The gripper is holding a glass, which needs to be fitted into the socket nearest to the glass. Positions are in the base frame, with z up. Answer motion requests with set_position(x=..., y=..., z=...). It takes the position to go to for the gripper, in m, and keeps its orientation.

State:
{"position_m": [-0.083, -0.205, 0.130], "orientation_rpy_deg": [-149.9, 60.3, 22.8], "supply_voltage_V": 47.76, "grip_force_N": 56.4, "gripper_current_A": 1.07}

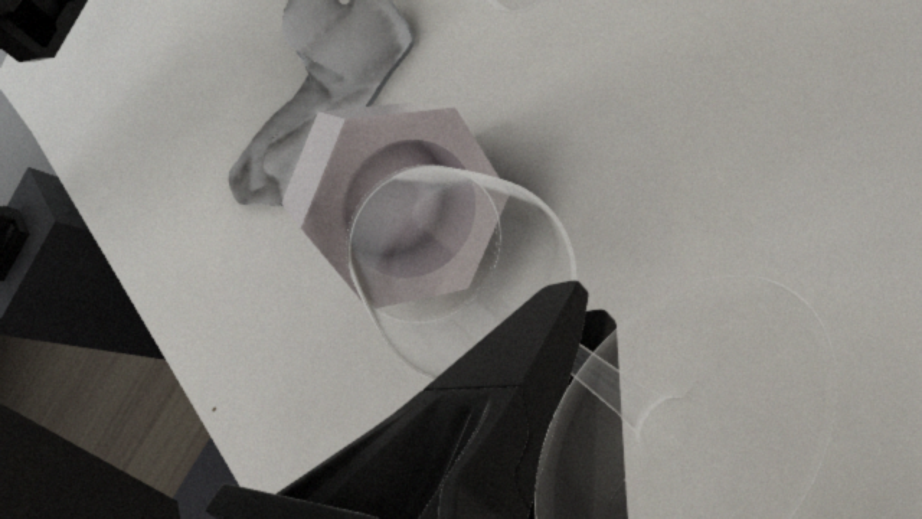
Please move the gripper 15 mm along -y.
set_position(x=-0.083, y=-0.220, z=0.130)

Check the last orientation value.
[-149.9, 60.3, 22.8]
